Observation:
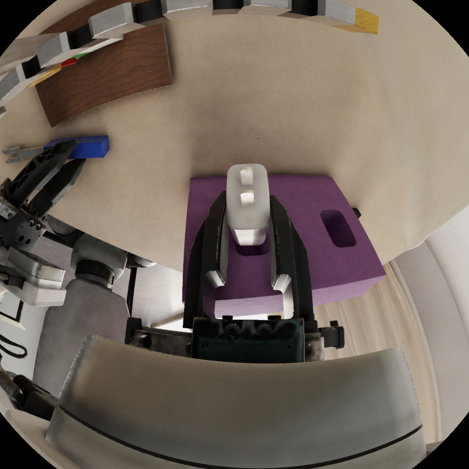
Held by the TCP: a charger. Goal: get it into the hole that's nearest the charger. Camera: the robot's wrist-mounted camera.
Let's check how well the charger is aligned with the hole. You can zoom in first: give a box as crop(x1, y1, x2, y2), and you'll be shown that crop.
crop(130, 80, 350, 300)
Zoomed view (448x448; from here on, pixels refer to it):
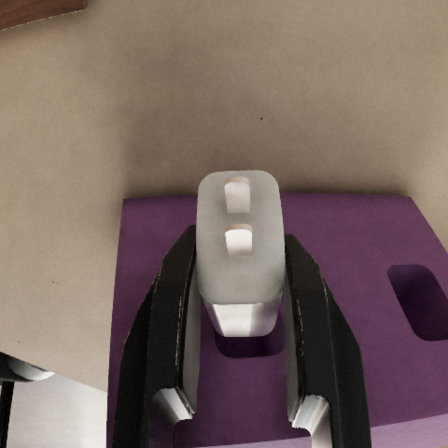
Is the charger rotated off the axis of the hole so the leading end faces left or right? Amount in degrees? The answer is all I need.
3° right
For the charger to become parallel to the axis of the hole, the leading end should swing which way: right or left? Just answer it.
left
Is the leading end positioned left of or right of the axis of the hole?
left
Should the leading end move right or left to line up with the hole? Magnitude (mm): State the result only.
2.0 mm right
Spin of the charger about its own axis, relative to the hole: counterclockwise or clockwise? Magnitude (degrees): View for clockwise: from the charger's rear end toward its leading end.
6° clockwise
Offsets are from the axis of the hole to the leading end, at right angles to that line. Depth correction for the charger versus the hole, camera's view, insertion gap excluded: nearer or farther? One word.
nearer
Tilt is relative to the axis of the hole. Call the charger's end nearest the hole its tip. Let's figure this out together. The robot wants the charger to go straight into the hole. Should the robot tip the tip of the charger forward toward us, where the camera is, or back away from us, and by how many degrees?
Forward toward us, 25 degrees.
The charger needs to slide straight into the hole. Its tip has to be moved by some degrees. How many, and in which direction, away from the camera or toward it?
25 degrees, toward the camera.
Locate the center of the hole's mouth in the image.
(245,309)
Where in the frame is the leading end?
(243,283)
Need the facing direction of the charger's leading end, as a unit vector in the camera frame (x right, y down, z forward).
[0.09, 0.24, 0.97]
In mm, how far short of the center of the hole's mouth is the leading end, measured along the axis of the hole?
10.4 mm
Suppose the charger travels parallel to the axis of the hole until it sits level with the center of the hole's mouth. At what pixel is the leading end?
(241,302)
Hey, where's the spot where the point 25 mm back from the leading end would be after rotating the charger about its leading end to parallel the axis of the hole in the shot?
(249,232)
